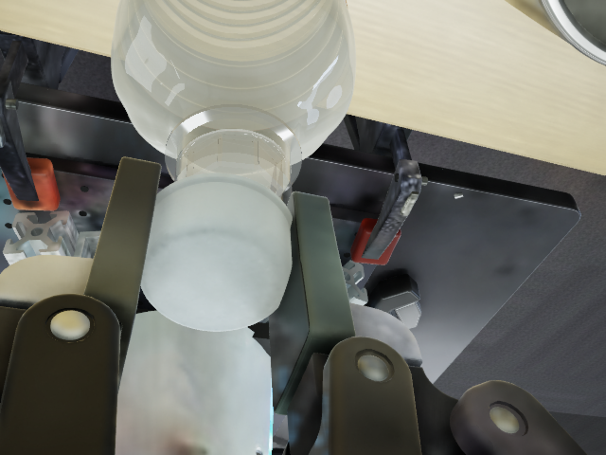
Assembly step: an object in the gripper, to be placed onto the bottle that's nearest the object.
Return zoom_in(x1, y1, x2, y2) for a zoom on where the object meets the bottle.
zoom_in(40, 20, 380, 360)
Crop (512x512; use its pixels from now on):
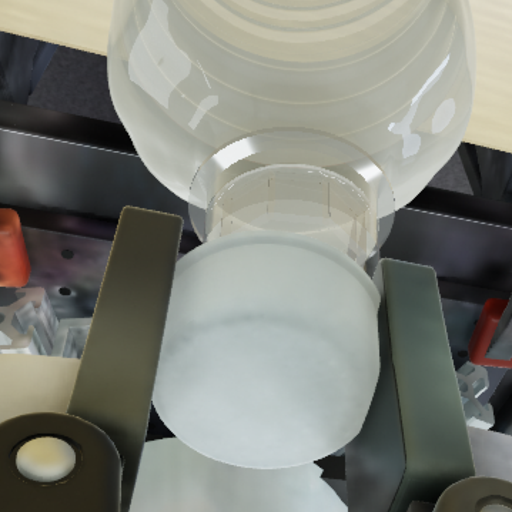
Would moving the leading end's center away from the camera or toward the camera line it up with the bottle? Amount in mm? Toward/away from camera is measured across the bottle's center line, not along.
6.8 mm away
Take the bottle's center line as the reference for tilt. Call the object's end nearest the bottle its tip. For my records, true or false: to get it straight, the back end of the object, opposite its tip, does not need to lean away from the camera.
False
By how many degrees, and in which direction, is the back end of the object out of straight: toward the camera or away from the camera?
11°, toward the camera
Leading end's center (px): (269, 326)
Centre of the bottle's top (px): (291, 267)
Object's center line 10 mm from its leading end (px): (266, 380)
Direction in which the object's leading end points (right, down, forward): [-0.07, -0.61, 0.79]
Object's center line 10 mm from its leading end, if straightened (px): (266, 392)
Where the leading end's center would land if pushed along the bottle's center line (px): (273, 231)
